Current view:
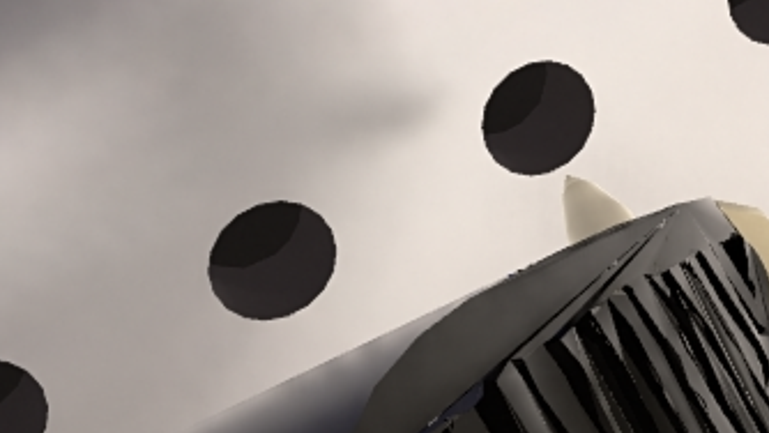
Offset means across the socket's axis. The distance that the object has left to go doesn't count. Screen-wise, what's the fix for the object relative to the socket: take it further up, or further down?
Take it further down on the screen.
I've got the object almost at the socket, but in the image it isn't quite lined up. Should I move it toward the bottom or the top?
bottom
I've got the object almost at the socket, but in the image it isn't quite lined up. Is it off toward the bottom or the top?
top
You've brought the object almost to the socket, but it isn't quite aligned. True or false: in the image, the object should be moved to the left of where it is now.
False
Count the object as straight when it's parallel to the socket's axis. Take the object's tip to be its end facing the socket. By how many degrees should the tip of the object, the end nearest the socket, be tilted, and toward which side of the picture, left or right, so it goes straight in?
9° to the left
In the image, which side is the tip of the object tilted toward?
Right
